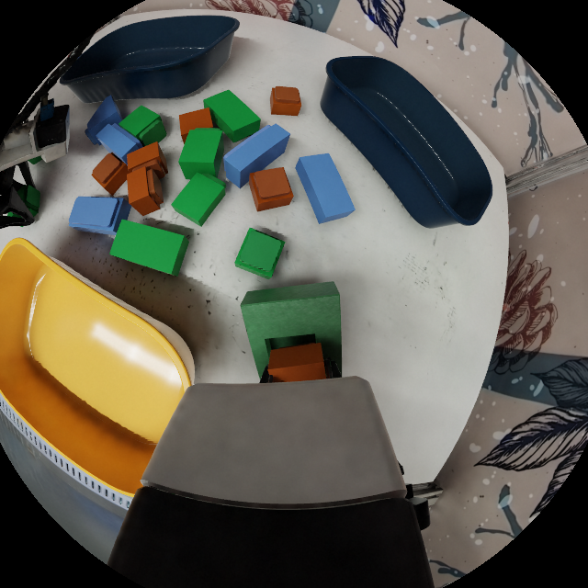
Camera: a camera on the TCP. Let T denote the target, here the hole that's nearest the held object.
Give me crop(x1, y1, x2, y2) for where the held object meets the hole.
crop(210, 280, 340, 410)
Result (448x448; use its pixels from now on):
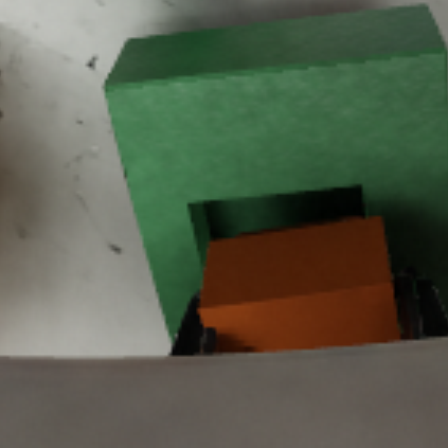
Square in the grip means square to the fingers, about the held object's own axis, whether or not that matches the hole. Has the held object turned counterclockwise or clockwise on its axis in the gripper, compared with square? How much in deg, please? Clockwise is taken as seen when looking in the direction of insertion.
5° counterclockwise
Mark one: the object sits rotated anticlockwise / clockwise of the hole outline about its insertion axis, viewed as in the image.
anticlockwise
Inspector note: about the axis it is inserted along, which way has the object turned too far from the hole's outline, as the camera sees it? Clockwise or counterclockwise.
counterclockwise
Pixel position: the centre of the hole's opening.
(286, 264)
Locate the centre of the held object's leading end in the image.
(309, 276)
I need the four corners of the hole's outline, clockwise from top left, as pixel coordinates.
(186, 202), (364, 184), (376, 318), (217, 332)
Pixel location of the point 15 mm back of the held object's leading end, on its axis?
(310, 328)
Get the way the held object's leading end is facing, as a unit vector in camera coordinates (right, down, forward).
[0.01, -0.39, 0.92]
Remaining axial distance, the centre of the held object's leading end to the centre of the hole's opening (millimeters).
4 mm
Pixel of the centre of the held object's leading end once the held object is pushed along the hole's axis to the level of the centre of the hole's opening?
(308, 265)
